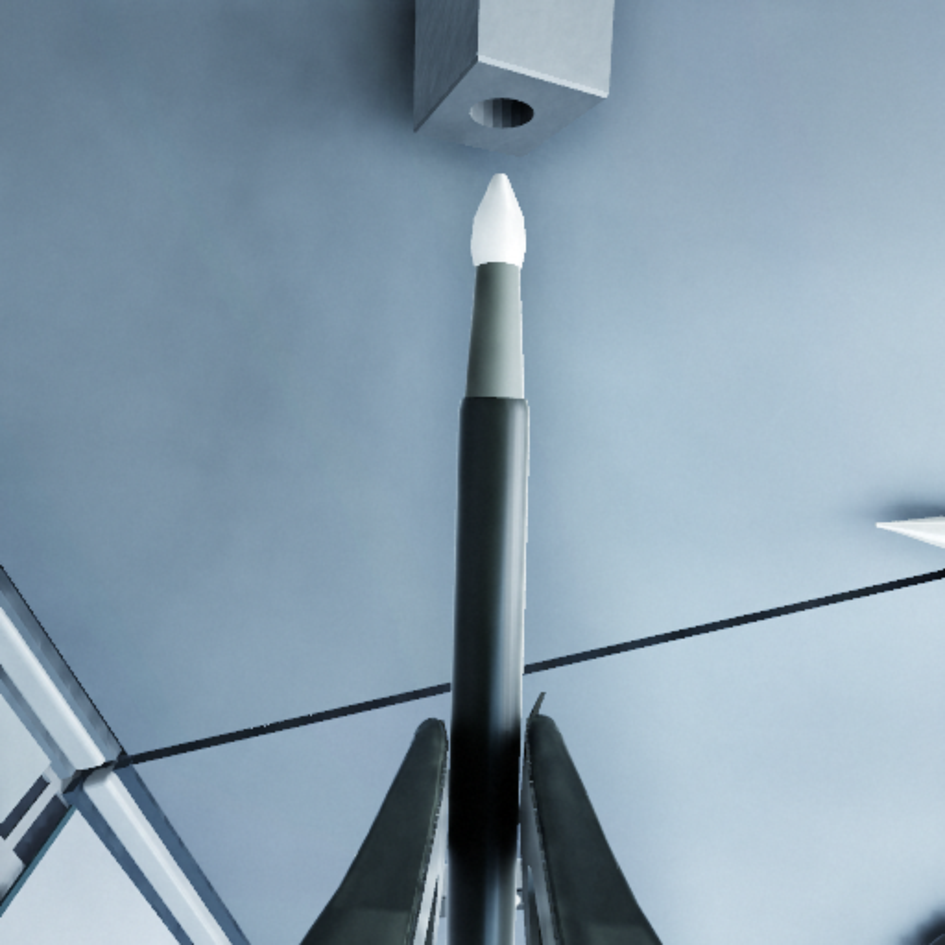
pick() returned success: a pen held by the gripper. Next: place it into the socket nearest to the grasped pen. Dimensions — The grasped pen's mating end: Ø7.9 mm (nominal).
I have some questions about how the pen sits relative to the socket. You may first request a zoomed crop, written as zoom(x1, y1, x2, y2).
zoom(300, 0, 700, 400)
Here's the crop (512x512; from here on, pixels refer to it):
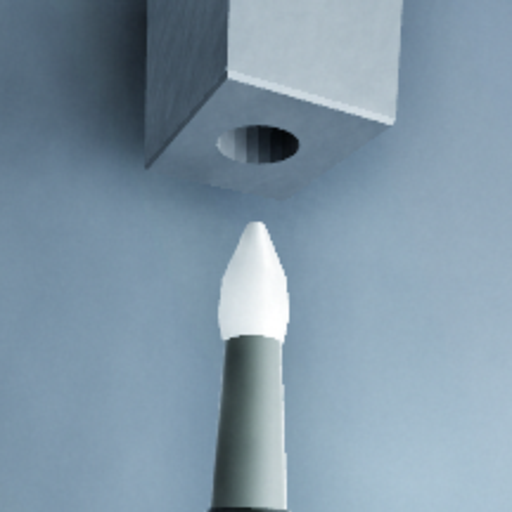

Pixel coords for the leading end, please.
[255, 225]

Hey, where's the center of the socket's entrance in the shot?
[258, 145]

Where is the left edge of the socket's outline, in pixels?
[216, 144]

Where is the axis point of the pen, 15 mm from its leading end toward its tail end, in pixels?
[252, 360]

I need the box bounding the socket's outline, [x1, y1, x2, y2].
[217, 125, 299, 163]

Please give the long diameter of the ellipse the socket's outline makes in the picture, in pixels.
82

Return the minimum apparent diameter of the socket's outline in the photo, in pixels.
38

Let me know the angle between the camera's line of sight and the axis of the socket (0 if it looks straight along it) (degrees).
66

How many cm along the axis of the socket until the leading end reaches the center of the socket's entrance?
0.86 cm

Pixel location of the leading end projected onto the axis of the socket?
[255, 226]

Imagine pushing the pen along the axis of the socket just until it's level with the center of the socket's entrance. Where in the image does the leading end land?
[258, 144]

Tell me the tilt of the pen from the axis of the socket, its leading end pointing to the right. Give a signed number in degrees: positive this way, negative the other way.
-1

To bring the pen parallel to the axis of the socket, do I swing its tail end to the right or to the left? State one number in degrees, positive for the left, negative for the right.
+1

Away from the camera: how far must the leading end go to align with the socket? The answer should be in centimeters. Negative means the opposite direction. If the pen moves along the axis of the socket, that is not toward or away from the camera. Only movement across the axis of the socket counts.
+0.02

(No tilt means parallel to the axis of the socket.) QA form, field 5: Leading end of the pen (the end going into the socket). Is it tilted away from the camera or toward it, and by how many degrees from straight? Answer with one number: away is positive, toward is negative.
4°

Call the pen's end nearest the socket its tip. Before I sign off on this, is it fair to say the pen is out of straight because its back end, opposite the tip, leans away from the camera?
No
